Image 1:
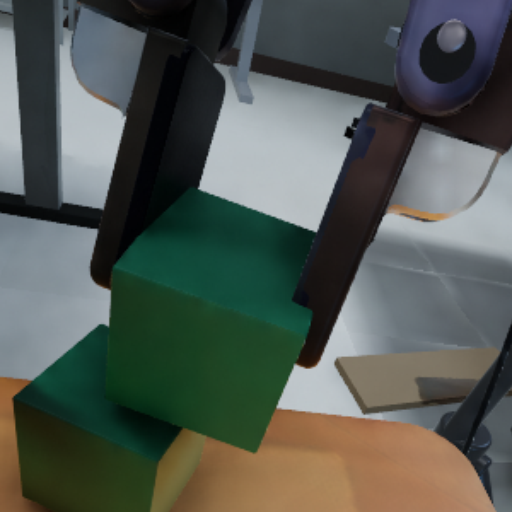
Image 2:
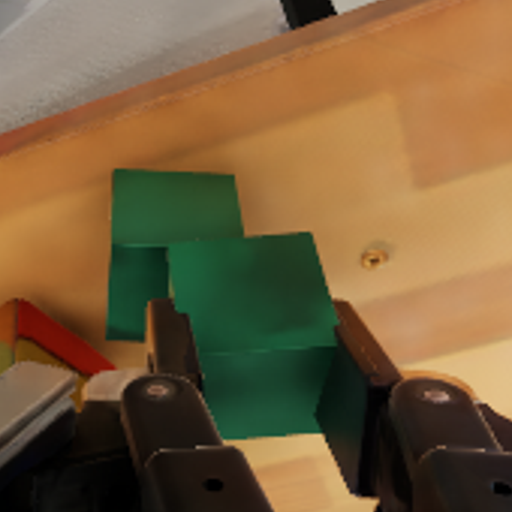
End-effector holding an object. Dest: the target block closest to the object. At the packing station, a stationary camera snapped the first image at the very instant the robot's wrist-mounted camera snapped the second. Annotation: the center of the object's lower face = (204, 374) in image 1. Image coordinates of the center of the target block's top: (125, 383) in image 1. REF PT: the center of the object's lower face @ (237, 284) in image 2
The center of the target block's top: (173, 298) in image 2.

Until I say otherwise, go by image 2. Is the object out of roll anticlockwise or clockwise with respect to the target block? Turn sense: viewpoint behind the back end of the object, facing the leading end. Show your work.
Across its leading end, its midline runs from (169, 289) to (306, 278)
Matched to the target block, that would run from (169, 283) to (305, 284)
So it's rolled about 7° anticlockwise
=> anticlockwise
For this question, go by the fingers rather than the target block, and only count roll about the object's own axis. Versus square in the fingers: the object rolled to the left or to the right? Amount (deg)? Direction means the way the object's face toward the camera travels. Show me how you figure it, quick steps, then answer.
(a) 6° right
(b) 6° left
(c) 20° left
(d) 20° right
Across its leading end, its midline runs from (169, 289) to (306, 278)
Square in the fingers, that would run from (169, 285) to (305, 282)
So it's rolled about 6° to the left
=> b
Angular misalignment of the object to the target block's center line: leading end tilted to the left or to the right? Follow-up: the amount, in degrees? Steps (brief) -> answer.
Leading end at (237, 284)
20 mm back along its center line: (252, 359)
If it were straight, that would be at (247, 352)
The difference has a component of 3.7 px to the right
At about 5.14 px/mm, that's 3.7 / 5.14 = 0.7 mm
Its back end leans asin(0.7 / 20) = 2° that way, so its leading end points to the left
=> left, 2°
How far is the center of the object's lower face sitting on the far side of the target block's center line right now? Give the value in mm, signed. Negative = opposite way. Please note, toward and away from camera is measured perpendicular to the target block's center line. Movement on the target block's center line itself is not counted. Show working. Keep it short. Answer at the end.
Image 2: leading end at (237, 284), target block at (173, 298)
Image 1: leading end at (204, 374), target block at (125, 383)
Let g be the gap along the axis, d the offset away from image 2's camera, and s the offset to the right in image 2
s ≈ 14.2 mm
In image 2 it looks -2.3 mm out along the axis: 0.68 g + 0.73 d - 0.04 s = -2.3
In image 1 it looks 3.1 mm out along the axis: 0.75 g - 0.63 d - 0.18 s = 3.1
Solving: g = 3.1 mm, d = -5.3 mm
=> -5.3
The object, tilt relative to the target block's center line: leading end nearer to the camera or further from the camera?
nearer
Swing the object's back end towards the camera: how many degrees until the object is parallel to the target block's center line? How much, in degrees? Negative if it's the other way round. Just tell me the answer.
7
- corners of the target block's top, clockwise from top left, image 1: (9, 396), (100, 321), (223, 372), (157, 463)
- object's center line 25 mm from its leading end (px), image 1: (230, 272)
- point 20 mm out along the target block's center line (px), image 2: (177, 365)
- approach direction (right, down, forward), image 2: [0.01, -0.62, 0.78]
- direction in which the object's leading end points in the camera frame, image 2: [-0.04, -0.71, 0.71]
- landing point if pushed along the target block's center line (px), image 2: (236, 274)
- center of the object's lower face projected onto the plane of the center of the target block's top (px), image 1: (202, 386)
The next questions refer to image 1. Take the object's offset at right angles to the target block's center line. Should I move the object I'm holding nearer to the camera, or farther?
I should move it nearer.
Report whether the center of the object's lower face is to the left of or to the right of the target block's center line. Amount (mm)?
right, 14.9 mm
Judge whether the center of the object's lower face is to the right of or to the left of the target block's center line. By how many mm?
right, 14.9 mm
